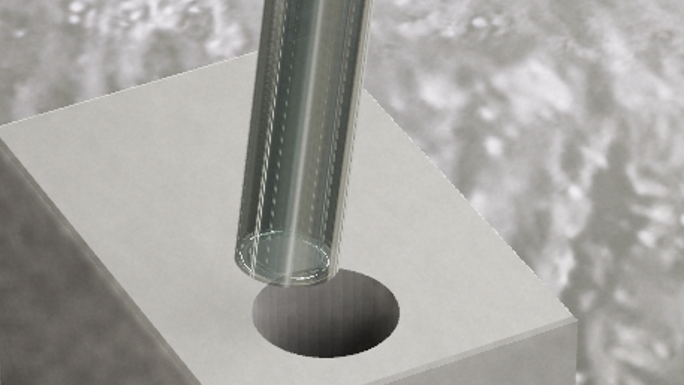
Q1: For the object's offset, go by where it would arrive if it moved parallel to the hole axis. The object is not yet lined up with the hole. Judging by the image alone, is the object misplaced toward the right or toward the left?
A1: Toward the left
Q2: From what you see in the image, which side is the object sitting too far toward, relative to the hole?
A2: The left
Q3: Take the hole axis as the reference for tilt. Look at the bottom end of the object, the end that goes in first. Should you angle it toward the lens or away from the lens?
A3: away
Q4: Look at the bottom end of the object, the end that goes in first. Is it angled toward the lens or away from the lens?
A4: toward
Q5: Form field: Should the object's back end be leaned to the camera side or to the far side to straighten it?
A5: The back end should be leaned 5° to the camera side.
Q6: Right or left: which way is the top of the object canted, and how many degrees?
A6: Right, 6 degrees
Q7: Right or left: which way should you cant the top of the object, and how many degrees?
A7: Left, 6 degrees
